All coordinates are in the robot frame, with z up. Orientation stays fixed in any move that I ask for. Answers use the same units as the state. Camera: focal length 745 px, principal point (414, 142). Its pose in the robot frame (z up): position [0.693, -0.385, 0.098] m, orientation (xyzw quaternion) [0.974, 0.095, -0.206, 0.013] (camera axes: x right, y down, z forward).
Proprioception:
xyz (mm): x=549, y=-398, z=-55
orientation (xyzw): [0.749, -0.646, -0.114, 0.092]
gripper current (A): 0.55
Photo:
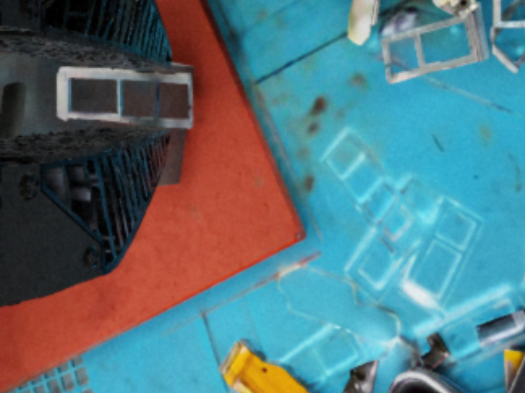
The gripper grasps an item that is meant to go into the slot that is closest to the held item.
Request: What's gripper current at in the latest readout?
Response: 0.55 A
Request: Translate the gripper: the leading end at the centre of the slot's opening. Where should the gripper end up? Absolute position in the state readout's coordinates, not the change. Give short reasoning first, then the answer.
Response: Now at x=549, y=-398, z=-55
Move by x=-6, y=-8, z=8
x: 549 - 6 = 543
y: -398 - 8 = -406
z: -55 + 8 = -47
Final answer: x=543, y=-406, z=-47
